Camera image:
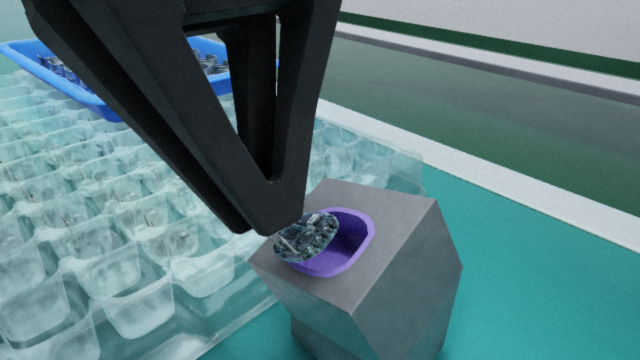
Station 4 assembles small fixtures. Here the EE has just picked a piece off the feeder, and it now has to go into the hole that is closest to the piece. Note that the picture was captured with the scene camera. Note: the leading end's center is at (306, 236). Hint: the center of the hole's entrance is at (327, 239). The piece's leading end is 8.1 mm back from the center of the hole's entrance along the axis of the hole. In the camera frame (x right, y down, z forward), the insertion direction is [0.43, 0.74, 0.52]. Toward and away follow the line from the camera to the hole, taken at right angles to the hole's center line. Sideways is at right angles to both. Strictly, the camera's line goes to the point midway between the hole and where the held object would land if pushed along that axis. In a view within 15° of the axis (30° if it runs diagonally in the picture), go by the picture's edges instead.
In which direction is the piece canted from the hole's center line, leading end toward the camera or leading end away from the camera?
Toward

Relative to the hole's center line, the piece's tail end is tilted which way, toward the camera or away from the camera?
Away

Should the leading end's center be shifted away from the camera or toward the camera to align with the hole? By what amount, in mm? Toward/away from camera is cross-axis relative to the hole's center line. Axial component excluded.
Away, 3 mm

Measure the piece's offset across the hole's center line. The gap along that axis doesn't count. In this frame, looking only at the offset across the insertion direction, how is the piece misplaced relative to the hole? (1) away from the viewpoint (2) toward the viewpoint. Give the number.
2

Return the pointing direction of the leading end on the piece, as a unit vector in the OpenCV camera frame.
[0.50, 0.75, 0.43]

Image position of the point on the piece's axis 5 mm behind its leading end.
(298, 225)

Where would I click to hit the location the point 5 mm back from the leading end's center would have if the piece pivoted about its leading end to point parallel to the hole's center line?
(299, 226)

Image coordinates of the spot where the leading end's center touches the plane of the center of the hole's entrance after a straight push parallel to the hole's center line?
(316, 252)
